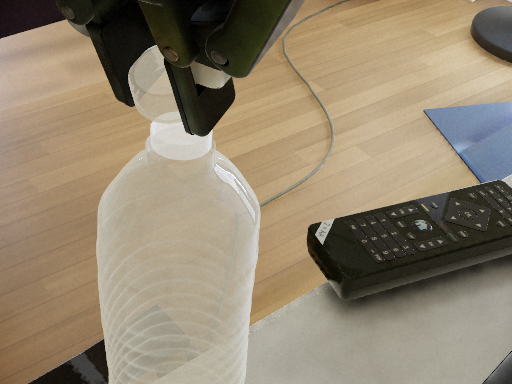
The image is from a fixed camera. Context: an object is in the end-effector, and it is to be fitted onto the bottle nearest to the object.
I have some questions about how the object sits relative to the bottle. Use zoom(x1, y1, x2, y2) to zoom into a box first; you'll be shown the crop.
zoom(100, 40, 230, 170)
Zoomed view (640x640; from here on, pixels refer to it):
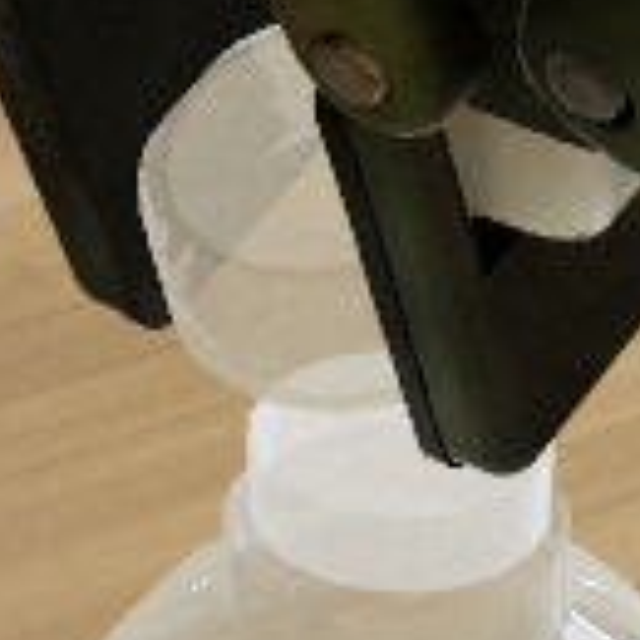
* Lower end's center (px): [363, 257]
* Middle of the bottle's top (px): [401, 430]
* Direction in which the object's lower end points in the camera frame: [0.12, 0.55, 0.83]
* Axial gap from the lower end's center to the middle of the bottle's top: 12.8 mm
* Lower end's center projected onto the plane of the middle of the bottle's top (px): [362, 412]

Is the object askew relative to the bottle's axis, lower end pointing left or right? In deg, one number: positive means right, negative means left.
12

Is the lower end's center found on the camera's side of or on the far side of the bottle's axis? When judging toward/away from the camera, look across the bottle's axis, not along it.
Far side

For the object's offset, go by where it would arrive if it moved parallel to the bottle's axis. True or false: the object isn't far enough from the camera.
False

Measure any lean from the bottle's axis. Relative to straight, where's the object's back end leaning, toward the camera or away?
It's leaning toward the camera.
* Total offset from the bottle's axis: 3.6 mm
